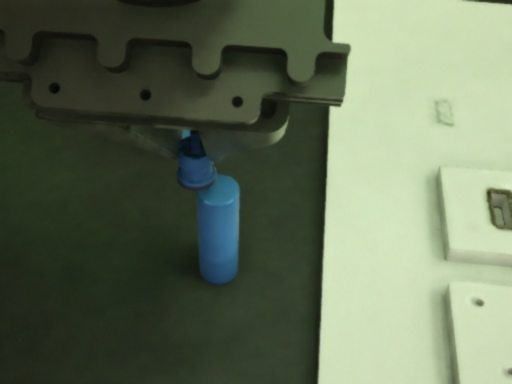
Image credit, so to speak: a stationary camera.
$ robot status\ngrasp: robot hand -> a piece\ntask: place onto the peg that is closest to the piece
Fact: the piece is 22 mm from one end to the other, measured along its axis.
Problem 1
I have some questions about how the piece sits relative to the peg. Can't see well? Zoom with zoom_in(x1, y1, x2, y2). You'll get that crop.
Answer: zoom_in(130, 110, 270, 250)
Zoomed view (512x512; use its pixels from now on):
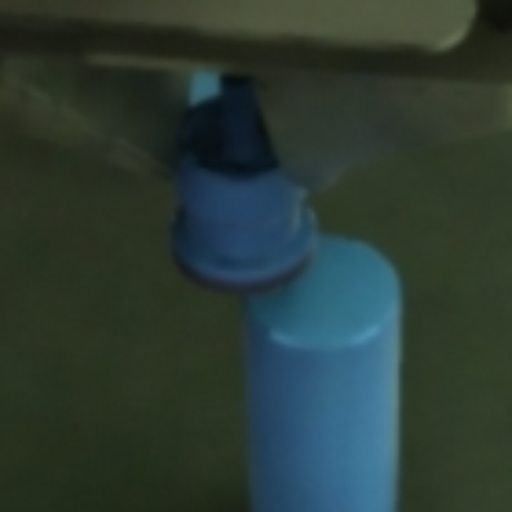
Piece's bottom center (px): (244, 249)
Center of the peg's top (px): (321, 288)
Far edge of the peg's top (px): (319, 231)
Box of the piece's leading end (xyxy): [171, 201, 316, 298]
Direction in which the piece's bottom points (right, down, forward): [-0.04, 0.72, 0.69]
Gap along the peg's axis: 0.005 m
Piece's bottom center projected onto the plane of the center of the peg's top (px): (245, 282)
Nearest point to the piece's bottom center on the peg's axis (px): (320, 255)
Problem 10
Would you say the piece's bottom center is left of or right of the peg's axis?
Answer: Left
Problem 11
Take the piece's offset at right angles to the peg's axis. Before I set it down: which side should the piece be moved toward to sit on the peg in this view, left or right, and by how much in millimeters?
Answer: Right, 8 millimeters
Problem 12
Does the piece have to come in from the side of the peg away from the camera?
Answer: Yes
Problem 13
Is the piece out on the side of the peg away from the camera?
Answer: Yes
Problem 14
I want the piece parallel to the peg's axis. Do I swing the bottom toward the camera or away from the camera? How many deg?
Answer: Away, 3°
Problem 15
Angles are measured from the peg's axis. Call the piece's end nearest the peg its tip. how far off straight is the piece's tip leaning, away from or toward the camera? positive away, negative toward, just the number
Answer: -3°
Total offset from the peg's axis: 0.008 m
